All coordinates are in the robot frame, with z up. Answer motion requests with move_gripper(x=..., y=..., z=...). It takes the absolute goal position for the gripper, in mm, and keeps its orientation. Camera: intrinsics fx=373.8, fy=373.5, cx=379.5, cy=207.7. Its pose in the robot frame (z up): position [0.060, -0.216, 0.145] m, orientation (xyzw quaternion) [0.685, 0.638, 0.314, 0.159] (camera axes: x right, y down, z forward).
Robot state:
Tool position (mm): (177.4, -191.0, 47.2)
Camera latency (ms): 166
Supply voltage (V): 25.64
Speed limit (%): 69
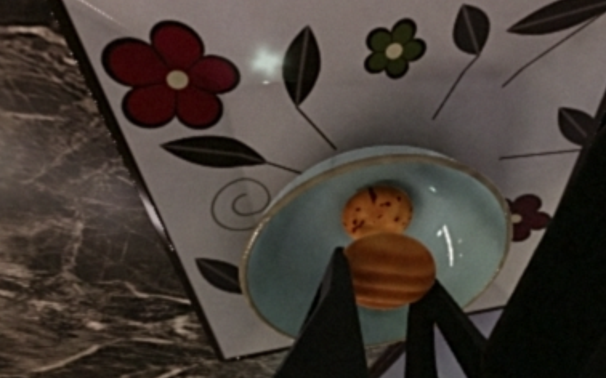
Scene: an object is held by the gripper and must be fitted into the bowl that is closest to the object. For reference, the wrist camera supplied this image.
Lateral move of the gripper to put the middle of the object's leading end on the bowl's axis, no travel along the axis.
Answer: move_gripper(x=195.0, y=-188.5, z=47.2)
